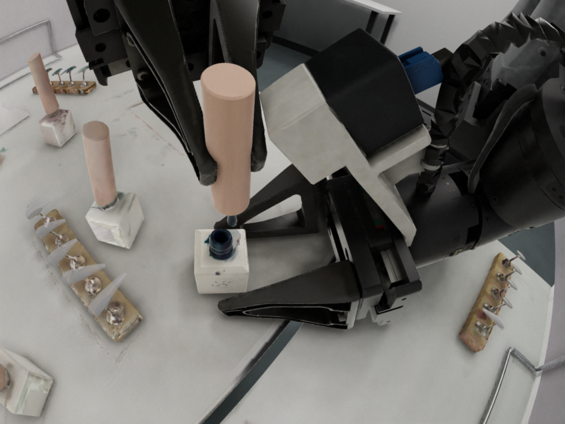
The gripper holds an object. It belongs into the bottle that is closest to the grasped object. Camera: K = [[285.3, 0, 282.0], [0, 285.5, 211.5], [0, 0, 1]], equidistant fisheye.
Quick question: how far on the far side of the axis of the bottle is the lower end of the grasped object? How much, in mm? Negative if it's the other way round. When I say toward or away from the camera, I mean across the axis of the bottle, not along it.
0.7
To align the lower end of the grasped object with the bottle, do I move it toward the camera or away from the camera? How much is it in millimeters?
toward, 0.7 mm
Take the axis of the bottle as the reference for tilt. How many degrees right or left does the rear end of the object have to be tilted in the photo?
3° right.
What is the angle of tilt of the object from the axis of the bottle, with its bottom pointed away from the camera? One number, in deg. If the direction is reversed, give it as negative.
13
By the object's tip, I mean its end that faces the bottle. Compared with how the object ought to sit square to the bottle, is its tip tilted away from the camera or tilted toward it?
Away from the camera
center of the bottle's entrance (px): (221, 236)
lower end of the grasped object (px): (232, 223)
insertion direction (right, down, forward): [-0.18, 0.63, 0.76]
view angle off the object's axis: 24 deg
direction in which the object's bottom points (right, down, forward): [-0.14, 0.44, 0.89]
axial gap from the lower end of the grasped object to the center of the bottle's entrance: 10.3 mm
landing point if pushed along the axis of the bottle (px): (231, 235)
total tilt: 13 deg
